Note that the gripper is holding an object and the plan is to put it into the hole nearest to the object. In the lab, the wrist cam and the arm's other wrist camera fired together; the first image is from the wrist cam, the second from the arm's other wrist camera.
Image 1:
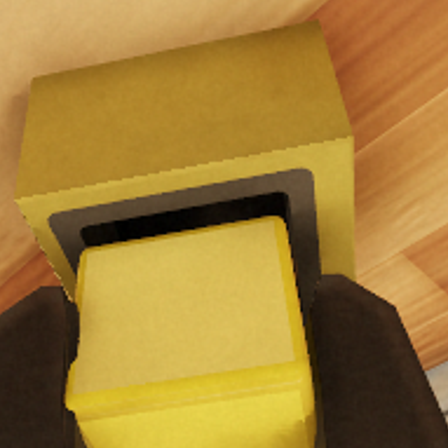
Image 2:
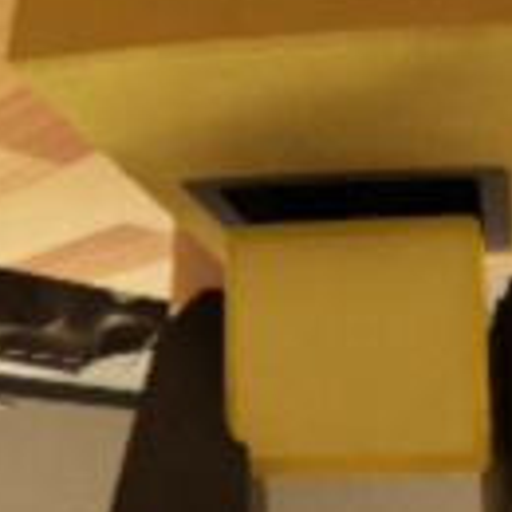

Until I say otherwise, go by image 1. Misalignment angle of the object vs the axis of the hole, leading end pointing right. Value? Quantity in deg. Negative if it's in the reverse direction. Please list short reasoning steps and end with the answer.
Leading end at (198, 292)
20 mm back along its center line: (204, 396)
If it were straight, that would be at (206, 401)
The difference has a component of 2.4 px left
At about 7.13 px/mm, that's 2.4 / 7.13 = 0.3 mm
Its rear end leans asin(0.3 / 20) = 1° that way, so its leading end points right
Answer: +1
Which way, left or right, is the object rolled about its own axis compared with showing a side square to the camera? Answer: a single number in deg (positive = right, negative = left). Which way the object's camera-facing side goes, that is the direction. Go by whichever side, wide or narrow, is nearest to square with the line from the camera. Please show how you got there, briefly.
Across its leading end, its midline runs from (108, 307) to (292, 277)
Square to the camera, that would run from (104, 296) to (292, 288)
So it's rolled about 10° left
Answer: -10
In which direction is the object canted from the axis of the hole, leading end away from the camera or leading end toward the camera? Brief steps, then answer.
If it were straight, the object would be seen about 50° from end-on
It's seen about 47° from end-on
Its rear end leans 50 - 47 = 3° toward the camera, so its leading end points away from the camera
Answer: away
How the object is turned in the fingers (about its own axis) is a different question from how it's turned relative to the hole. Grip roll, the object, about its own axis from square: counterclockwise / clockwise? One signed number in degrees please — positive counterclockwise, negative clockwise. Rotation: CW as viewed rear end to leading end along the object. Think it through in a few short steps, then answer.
Across its leading end, its midline runs from (108, 307) to (292, 277)
Square in the fingers, that would run from (104, 297) to (292, 287)
So it's rolled about 9° counterclockwise
Answer: +9
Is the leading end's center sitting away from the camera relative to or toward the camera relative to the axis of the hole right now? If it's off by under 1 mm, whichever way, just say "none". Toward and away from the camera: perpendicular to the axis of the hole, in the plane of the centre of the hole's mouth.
none
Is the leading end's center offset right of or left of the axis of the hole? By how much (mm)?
0.5 mm left
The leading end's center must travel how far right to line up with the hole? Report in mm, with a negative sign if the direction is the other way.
+0.5
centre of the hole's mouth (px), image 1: (201, 275)
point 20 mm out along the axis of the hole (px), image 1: (208, 381)
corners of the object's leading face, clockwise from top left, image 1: (78, 243), (282, 207), (300, 333), (132, 359)
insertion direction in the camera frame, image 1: [-0.07, -0.81, 0.58]
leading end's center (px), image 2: (366, 241)
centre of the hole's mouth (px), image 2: (362, 218)
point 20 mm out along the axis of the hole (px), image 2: (362, 373)
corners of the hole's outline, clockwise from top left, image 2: (215, 188), (478, 176), (485, 244), (272, 252)
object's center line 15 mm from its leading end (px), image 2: (368, 358)
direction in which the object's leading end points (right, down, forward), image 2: [-0.03, -0.99, 0.13]
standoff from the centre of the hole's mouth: 3.1 mm
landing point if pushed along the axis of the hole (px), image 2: (366, 217)
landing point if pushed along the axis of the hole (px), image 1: (197, 277)
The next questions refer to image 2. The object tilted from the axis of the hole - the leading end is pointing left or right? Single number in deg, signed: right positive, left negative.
-1
